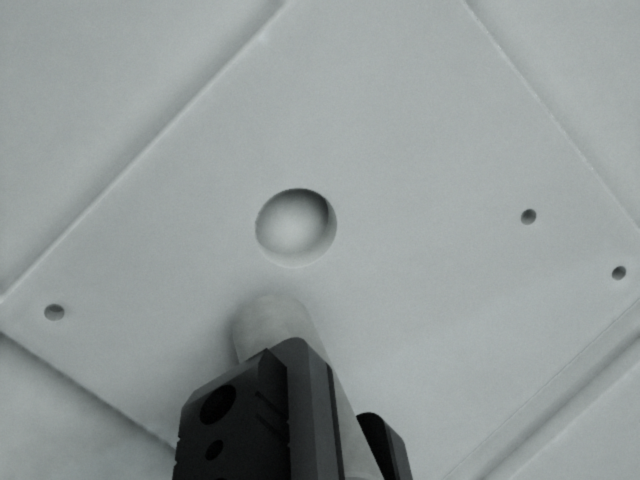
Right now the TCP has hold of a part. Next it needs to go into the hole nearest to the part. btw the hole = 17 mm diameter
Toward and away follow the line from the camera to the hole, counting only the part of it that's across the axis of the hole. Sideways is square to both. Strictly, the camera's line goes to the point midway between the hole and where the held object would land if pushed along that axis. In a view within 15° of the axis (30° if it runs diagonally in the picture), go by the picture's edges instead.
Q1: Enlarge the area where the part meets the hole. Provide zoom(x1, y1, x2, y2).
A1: zoom(100, 80, 480, 460)
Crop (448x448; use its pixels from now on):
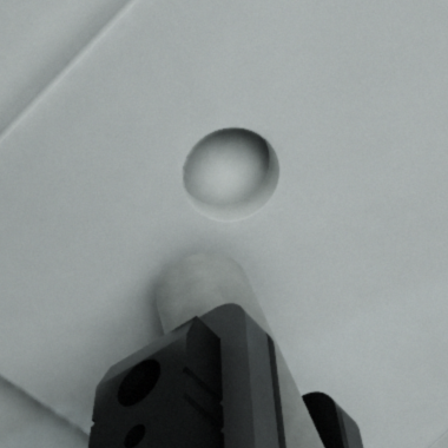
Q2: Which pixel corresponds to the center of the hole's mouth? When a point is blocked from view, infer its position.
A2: (231, 175)
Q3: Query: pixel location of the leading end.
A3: (202, 291)
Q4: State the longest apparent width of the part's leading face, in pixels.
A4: 94 px
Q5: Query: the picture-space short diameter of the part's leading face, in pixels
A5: 77 px
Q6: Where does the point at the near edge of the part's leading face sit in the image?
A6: (185, 256)
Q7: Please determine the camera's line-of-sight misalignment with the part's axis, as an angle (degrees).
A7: 35°
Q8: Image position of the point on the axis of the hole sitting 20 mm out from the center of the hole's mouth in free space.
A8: (256, 219)
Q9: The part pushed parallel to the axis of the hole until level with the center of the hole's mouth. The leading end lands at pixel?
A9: (194, 269)
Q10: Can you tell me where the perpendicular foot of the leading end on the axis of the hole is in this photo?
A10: (241, 193)
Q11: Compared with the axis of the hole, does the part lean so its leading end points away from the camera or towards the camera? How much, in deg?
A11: towards, 6°
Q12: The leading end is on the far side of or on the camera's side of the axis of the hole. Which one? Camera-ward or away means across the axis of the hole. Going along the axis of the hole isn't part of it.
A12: far side
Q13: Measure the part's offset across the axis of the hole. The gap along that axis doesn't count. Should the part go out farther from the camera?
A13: No
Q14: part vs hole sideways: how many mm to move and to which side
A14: 12.7 mm, right
